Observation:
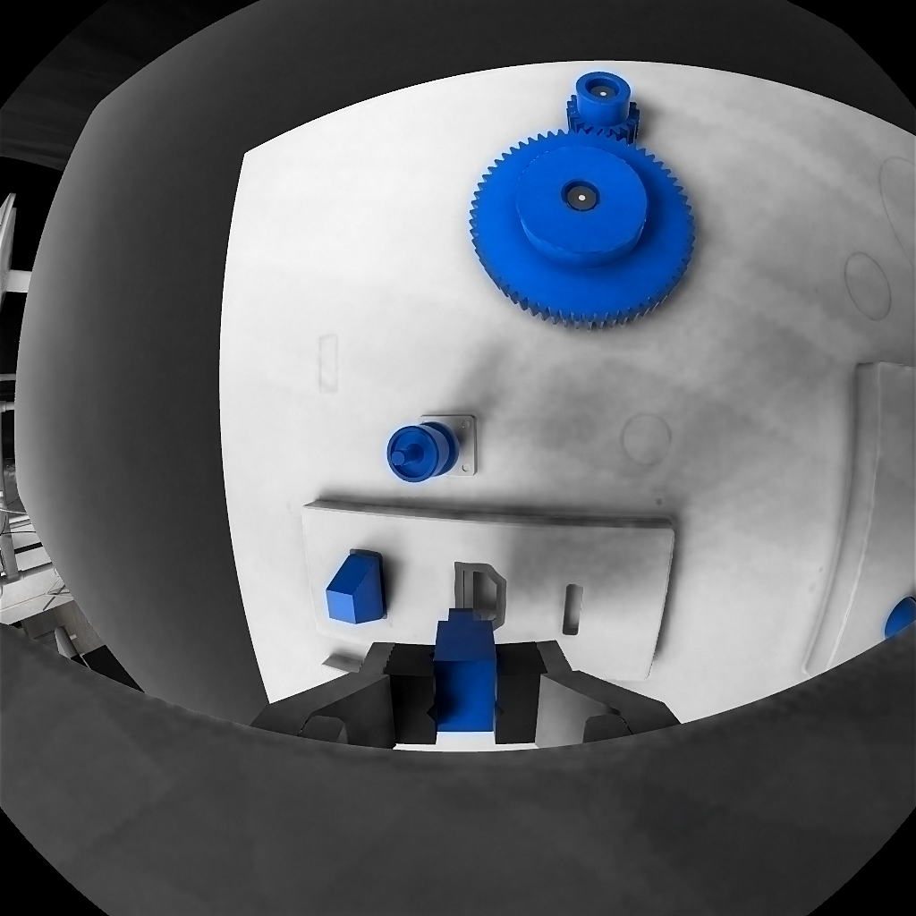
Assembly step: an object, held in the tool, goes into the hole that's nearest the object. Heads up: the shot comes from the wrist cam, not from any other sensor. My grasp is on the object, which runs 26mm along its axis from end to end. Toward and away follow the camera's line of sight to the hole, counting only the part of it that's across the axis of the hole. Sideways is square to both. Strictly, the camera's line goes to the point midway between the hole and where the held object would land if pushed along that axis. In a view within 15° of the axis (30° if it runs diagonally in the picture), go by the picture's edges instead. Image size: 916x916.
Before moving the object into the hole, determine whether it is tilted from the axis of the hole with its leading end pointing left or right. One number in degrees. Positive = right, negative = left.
-15
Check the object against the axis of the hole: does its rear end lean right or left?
right
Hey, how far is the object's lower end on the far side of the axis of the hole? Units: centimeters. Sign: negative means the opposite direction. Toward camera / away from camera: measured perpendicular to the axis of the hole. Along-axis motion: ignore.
0.22
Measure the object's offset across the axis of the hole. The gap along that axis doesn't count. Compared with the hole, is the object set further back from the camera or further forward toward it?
Further back
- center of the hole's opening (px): (479, 600)
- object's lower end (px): (465, 634)
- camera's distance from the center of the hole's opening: 11.9 cm
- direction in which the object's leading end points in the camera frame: [0.02, -0.13, 0.99]
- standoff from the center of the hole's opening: 1.58 cm
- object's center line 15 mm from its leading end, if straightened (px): (447, 666)
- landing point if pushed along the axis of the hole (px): (480, 607)
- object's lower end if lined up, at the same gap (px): (464, 627)
